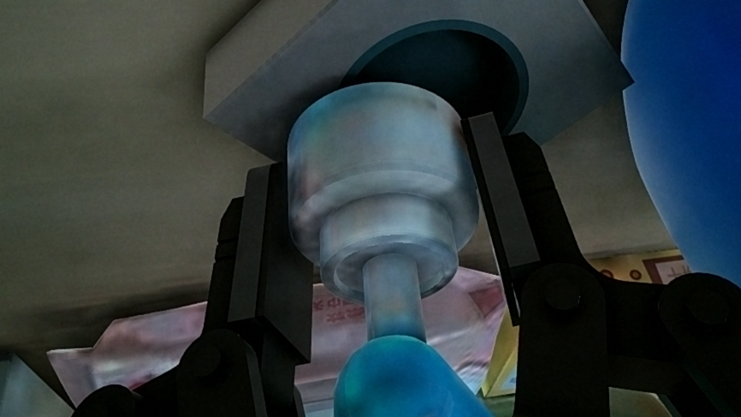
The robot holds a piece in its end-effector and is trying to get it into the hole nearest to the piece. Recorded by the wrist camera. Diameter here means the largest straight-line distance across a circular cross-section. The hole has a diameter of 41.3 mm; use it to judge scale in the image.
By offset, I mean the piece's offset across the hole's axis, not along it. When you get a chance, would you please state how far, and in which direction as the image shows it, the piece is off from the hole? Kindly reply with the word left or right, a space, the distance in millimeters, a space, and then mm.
left 14.6 mm

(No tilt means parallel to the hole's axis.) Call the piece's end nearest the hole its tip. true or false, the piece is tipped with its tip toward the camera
true

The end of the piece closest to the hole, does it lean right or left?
It leans right.

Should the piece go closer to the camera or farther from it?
Closer

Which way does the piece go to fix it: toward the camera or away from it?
Toward the camera, 1.9 mm.
